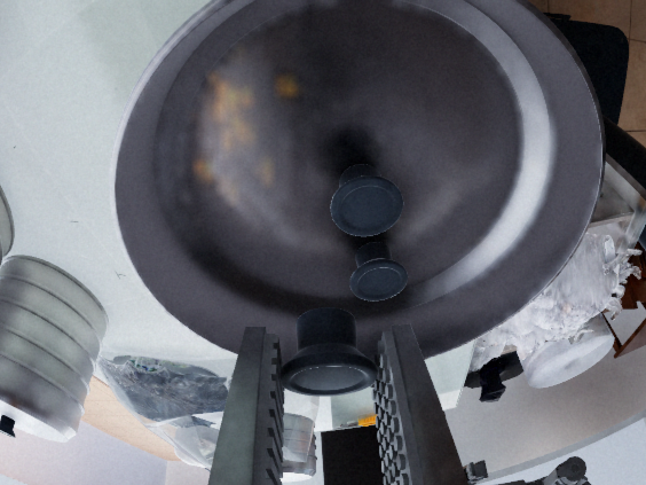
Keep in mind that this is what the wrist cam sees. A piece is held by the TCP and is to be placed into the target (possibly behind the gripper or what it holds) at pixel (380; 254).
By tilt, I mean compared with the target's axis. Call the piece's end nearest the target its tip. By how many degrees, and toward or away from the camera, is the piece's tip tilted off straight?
4 degrees, toward the camera.
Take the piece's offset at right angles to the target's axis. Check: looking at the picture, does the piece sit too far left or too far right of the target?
Too far left
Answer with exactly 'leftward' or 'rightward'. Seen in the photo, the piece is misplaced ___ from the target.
leftward
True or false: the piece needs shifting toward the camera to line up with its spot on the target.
True
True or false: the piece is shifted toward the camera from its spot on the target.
False
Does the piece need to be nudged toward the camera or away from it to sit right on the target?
Toward it
